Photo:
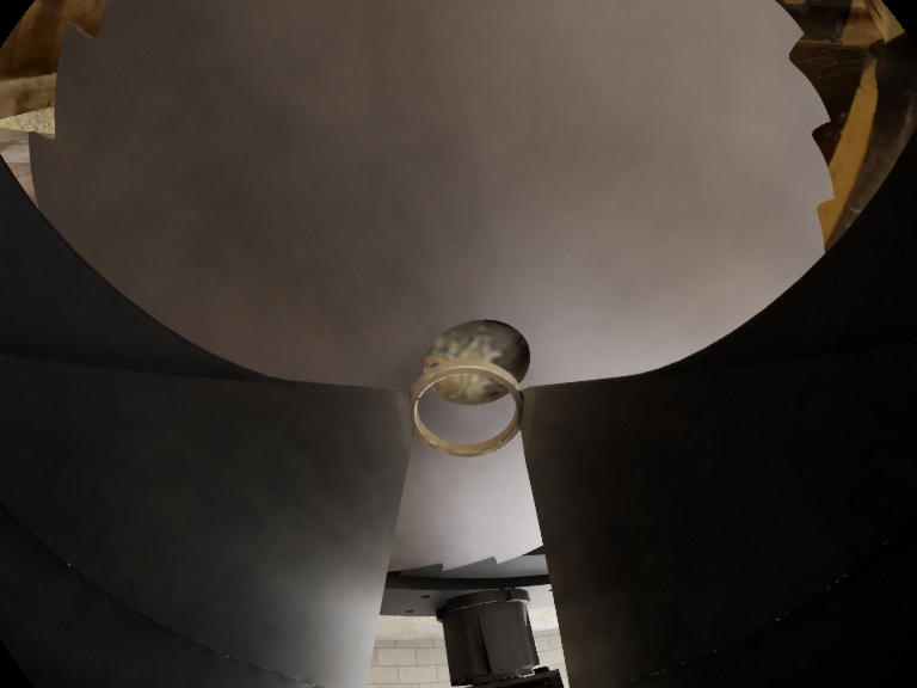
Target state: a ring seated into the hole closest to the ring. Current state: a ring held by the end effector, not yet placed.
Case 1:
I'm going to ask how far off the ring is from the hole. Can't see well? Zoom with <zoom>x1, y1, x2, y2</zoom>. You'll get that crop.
<zoom>370, 220, 640, 490</zoom>
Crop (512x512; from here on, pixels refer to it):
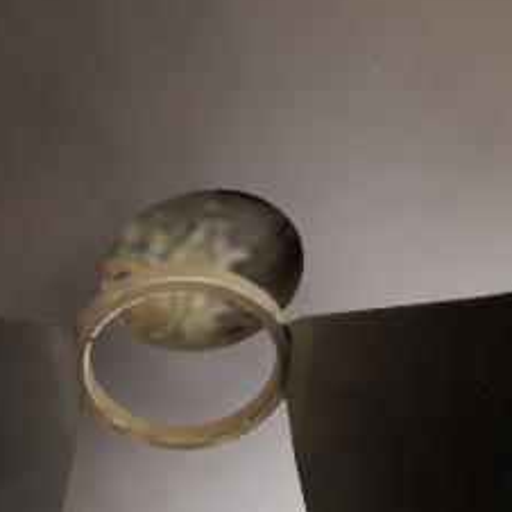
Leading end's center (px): (182, 357)
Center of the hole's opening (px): (205, 277)
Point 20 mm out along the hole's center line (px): (232, 374)
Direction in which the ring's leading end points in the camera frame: [0.01, -0.49, 0.87]
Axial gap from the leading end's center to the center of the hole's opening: 12.8 mm
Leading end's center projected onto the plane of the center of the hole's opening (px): (169, 298)
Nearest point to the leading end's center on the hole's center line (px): (221, 336)
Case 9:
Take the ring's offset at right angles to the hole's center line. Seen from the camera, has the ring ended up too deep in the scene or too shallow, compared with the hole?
Too deep
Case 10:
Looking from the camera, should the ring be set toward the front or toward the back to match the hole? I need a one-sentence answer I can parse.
It should be set toward the front.
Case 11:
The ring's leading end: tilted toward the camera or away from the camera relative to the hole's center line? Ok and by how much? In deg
Away, 7.3°
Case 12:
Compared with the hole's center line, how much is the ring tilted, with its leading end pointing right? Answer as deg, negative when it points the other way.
7.1
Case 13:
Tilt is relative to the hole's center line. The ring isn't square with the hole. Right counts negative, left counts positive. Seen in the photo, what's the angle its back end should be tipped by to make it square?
-7.1°
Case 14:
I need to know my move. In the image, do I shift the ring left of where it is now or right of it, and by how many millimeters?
Right of it, 5.9 mm
